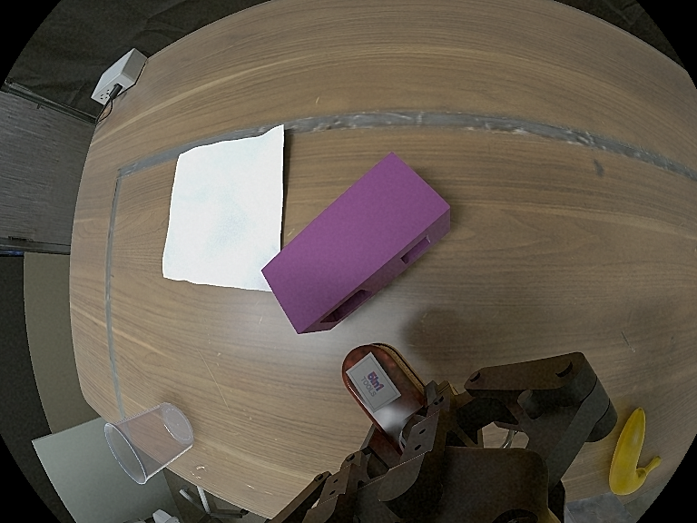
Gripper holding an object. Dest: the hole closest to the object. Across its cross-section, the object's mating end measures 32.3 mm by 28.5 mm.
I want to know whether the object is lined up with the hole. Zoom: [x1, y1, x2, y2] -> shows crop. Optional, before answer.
[250, 250, 440, 440]
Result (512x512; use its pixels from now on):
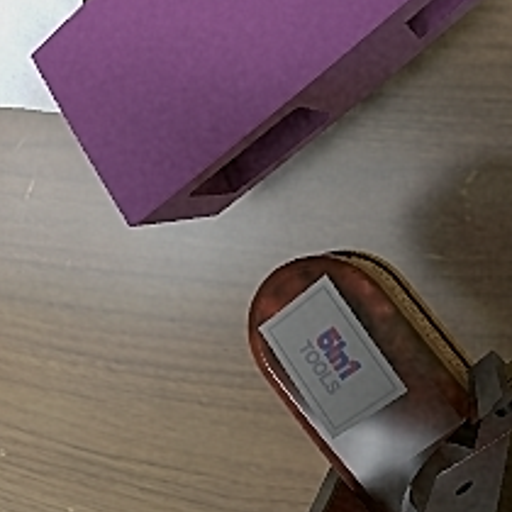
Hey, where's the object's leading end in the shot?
x=291, y=266
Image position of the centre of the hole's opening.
x=263, y=154
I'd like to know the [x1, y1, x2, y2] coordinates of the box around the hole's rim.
[183, 105, 335, 197]
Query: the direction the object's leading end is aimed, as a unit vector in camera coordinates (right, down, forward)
[-0.60, -0.69, 0.41]
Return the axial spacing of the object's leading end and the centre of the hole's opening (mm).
27.3
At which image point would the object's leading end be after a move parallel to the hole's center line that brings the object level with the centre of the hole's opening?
x=223, y=169
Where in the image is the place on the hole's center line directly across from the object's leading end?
x=328, y=245
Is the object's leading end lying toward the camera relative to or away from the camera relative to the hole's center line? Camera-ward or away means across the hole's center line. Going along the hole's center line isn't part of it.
Toward
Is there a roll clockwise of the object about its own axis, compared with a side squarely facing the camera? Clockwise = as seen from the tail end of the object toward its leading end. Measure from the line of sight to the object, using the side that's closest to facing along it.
No
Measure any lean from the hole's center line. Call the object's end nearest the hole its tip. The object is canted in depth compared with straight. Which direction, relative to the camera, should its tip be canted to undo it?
Toward the camera
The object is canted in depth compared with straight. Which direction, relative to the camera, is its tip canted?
Away from the camera
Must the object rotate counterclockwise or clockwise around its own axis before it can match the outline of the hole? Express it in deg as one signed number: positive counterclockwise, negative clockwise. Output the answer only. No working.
1.7
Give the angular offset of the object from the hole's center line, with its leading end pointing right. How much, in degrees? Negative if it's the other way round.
-3.0
